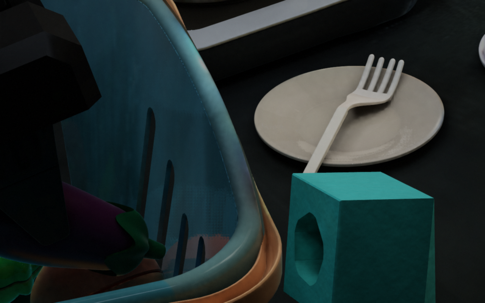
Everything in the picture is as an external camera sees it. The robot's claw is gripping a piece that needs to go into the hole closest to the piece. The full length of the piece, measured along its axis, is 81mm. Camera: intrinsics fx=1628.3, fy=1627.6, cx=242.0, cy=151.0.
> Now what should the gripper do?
Swing the piece's rear end 15° down in the image and 8° away from the camera, pivoting on its leading end. Then slide it straight in.
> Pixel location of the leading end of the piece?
(163, 252)
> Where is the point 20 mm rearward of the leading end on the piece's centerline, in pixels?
(118, 240)
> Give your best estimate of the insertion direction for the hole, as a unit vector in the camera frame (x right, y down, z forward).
[0.93, -0.01, 0.37]
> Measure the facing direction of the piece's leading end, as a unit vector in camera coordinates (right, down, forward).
[0.85, 0.26, 0.46]
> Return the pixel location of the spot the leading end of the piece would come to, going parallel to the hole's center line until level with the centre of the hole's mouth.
(308, 247)
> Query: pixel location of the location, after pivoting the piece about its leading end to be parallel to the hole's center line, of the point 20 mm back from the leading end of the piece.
(114, 254)
